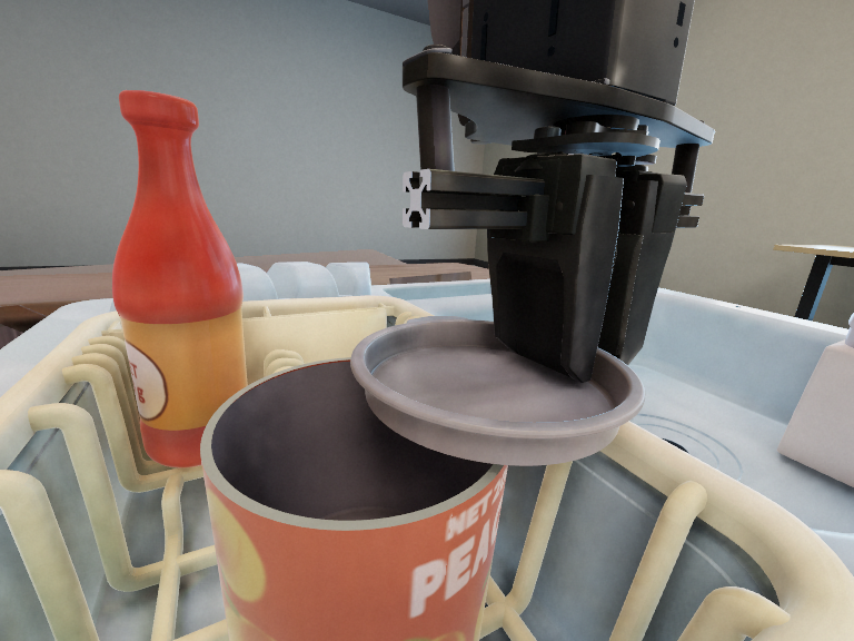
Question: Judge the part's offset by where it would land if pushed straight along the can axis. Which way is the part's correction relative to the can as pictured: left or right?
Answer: Left
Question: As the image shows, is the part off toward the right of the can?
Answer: Yes
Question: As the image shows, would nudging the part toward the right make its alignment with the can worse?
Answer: Yes
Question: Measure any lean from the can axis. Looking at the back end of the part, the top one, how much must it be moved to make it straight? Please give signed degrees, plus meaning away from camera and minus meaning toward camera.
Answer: -2°
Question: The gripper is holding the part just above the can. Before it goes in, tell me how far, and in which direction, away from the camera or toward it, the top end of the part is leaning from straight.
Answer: 2 degrees, away from the camera
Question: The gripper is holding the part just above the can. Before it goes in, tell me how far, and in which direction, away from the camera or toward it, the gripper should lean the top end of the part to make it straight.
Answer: 2 degrees, toward the camera
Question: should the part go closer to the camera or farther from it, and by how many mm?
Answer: closer to the camera, 11 mm
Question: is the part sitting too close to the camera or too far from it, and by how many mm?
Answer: too far from the camera, 11 mm
